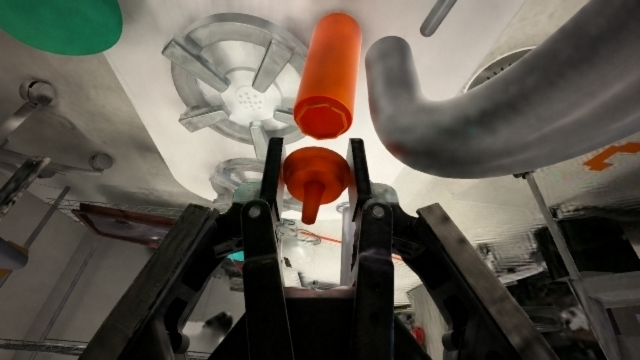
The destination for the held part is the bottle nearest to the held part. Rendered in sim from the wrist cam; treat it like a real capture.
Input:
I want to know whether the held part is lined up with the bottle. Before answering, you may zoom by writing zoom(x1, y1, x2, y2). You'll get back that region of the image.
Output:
zoom(200, 70, 420, 290)
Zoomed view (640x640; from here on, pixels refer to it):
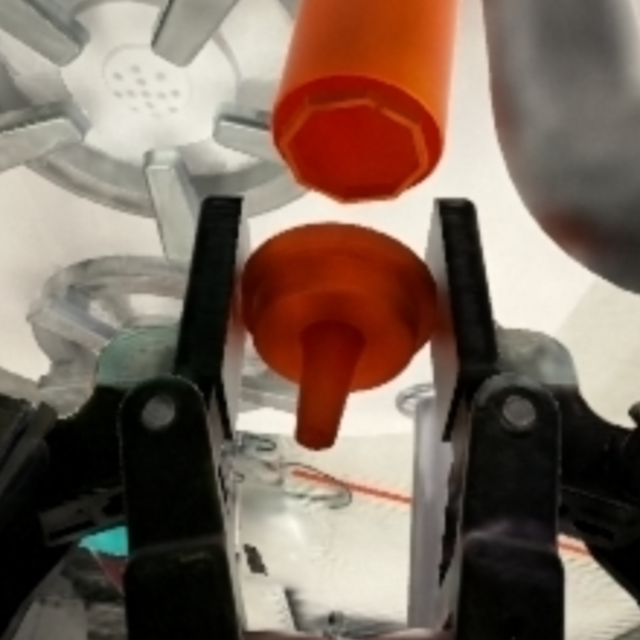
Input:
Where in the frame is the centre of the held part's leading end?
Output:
(338, 294)
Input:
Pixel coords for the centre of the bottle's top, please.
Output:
(353, 156)
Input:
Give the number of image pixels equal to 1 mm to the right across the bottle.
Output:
5.1
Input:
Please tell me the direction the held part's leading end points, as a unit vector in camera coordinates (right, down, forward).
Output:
[0.05, -0.73, 0.68]
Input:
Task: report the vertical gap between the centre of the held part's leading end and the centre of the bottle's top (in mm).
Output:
31.5
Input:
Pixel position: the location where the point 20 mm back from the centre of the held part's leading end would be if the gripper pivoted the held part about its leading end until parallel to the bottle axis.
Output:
(328, 394)
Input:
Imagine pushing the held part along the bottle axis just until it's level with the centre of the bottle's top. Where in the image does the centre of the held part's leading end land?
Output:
(352, 165)
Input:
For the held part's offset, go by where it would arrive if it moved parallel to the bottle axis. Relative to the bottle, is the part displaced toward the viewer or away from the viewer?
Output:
Away from the viewer
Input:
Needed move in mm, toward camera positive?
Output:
2.7 mm
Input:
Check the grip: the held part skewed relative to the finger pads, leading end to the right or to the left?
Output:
right
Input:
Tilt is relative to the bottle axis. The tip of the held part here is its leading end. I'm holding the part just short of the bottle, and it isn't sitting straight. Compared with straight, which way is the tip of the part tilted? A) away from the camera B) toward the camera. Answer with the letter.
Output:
A
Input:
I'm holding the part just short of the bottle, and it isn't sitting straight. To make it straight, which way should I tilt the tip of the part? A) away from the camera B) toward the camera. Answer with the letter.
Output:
B
